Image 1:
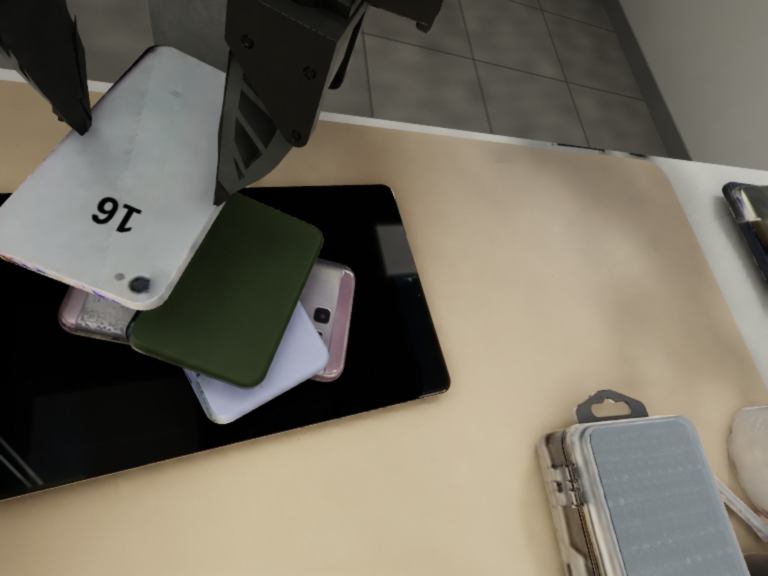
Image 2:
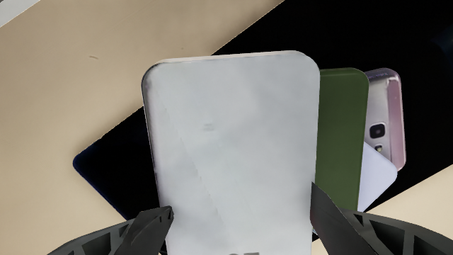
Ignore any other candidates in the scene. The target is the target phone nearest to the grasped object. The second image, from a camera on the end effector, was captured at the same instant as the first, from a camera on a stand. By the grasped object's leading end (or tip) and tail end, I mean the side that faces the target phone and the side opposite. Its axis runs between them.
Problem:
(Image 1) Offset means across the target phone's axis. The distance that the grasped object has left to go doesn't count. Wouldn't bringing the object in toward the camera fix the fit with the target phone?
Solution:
Yes
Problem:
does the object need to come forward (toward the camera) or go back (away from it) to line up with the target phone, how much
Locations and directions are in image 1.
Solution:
forward, 29.4 mm
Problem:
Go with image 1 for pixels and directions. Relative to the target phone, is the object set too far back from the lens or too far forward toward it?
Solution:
Too far back from the lens, 29.4 mm.
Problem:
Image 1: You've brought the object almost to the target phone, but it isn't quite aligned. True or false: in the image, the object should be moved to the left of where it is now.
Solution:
False
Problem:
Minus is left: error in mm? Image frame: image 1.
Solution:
-28.4 mm
